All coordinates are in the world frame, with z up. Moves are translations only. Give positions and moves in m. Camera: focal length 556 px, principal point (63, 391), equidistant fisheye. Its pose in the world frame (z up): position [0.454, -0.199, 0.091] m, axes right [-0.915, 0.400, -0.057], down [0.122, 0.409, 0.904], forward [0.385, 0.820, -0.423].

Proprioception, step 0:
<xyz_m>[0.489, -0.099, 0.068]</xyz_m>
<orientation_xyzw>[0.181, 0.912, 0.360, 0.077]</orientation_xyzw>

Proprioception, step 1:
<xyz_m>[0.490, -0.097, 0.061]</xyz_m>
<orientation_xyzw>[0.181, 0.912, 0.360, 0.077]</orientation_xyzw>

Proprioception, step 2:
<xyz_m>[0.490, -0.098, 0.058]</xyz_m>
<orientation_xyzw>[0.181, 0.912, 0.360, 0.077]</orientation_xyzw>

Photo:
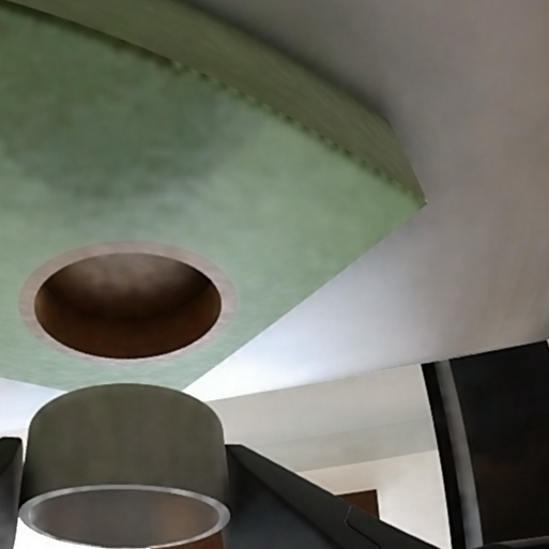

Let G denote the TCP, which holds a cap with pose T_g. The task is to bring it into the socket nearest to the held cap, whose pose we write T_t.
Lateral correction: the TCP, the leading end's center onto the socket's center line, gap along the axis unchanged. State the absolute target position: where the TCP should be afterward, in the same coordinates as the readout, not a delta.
[0.490, -0.098, 0.058]
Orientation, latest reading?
[0.181, 0.912, 0.360, 0.077]
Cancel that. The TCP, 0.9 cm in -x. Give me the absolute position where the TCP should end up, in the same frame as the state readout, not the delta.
[0.481, -0.098, 0.058]
